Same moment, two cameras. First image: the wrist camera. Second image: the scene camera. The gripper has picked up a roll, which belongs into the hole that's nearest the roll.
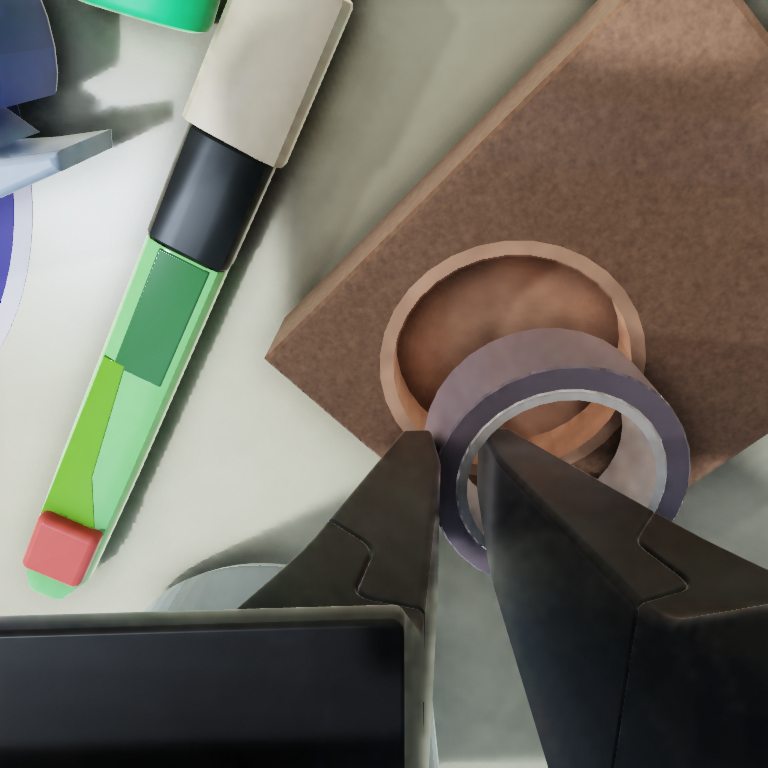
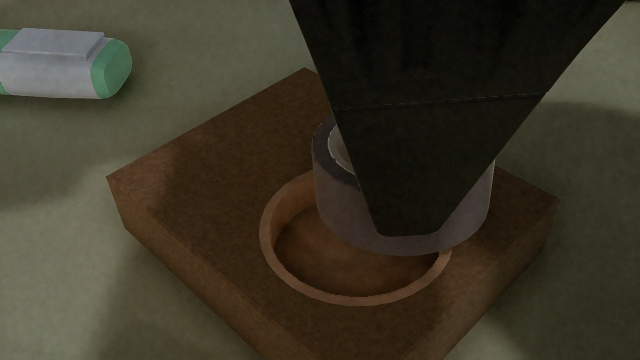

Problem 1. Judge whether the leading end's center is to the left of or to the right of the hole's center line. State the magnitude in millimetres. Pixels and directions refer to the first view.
right, 2.1 mm

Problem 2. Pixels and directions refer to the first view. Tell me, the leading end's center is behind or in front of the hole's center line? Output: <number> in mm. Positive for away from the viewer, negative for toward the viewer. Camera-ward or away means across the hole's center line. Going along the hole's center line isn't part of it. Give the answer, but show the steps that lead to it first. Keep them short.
The first view: leading end at (538, 435), hole at (510, 369)
The second view: leading end at (401, 197), hole at (355, 225)
Let g be the gap along the axis, d the offset away from the first view's camera, and s the offset to the right in the first view
s ≈ 2.1 mm
In the first view it looks 11.2 mm out along the axis: 0.44 g + 0.9 d - 0.02 s = 11.2
In the second view it looks 6.3 mm out along the axis: 0.68 g + 0.23 d + 0.69 s = 6.3
Solving: g = 3.5 mm, d = 10.8 mm
Answer: 10.8

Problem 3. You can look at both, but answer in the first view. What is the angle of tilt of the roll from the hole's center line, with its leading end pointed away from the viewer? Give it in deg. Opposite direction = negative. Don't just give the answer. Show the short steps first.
Leading end at (538, 435)
10 mm back along its center line: (553, 467)
If it were straight, that would be at (546, 469)
The difference has a component of 1.1 px toward the viewer
At about 5.7 px/mm, that's 1.1 / 5.7 = 0.2 mm
Its tail end leans asin(0.2 / 10) = 1° that way, so its leading end points away from the viewer
Answer: 1

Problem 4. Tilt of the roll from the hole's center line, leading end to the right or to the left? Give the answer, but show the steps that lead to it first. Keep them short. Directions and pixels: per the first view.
Leading end at (538, 435)
10 mm back along its center line: (553, 467)
If it were straight, that would be at (546, 469)
The difference has a component of 7.0 px to the right
At about 6.92 px/mm, that's 7.0 / 6.92 = 1.0 mm
Its tail end leans asin(1.0 / 10) = 6° that way, so its leading end points to the left
Answer: left
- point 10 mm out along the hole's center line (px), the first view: (516, 398)
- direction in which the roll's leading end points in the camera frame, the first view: [-0.03, -0.41, 0.91]
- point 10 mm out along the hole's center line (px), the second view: (356, 191)
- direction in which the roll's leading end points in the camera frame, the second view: [0.07, 0.80, 0.60]
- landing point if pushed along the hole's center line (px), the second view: (400, 209)
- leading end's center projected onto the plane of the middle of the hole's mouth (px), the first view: (535, 424)

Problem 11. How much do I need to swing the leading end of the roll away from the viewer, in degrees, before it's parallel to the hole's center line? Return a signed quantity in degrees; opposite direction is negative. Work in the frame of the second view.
5

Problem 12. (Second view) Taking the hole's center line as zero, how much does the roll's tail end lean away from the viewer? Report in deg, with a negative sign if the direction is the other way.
5

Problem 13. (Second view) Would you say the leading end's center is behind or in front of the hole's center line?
behind

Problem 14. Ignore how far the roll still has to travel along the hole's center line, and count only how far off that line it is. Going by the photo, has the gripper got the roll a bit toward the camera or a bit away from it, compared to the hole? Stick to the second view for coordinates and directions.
A bit away from the camera, 5.8 mm.
